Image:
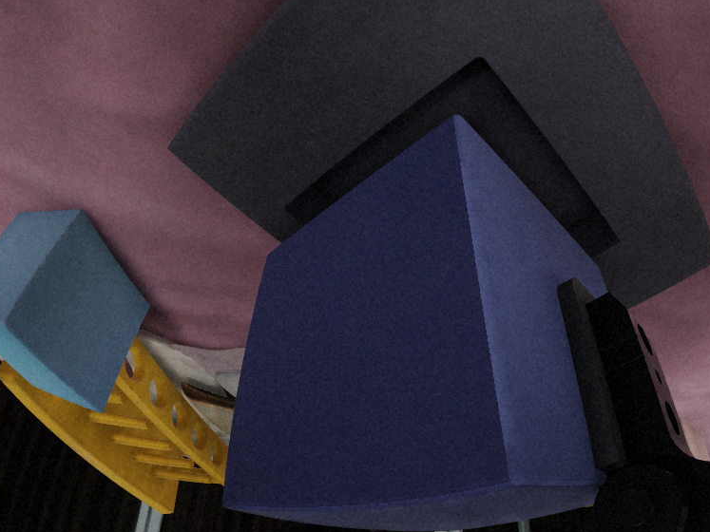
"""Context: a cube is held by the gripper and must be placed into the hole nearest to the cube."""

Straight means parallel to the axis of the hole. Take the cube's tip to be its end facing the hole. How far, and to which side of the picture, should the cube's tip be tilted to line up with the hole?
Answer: 4.1° to the right
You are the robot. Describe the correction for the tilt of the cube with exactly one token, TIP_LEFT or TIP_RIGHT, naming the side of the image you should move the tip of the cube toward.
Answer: TIP_RIGHT
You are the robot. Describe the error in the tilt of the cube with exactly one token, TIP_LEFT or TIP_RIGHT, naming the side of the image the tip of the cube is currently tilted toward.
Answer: TIP_LEFT
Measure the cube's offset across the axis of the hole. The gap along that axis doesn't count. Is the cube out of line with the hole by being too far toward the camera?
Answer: No
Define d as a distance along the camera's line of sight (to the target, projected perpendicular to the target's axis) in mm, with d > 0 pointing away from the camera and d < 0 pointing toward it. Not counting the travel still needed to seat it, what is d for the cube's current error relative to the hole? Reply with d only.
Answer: 7.9
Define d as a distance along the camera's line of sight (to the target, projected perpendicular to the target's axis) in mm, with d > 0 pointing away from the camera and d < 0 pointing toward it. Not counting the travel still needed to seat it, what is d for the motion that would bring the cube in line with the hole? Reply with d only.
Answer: -7.9
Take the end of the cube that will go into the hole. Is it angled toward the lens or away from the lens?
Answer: Toward the lens
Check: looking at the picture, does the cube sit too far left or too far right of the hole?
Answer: Too far left
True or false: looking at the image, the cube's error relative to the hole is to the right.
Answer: False
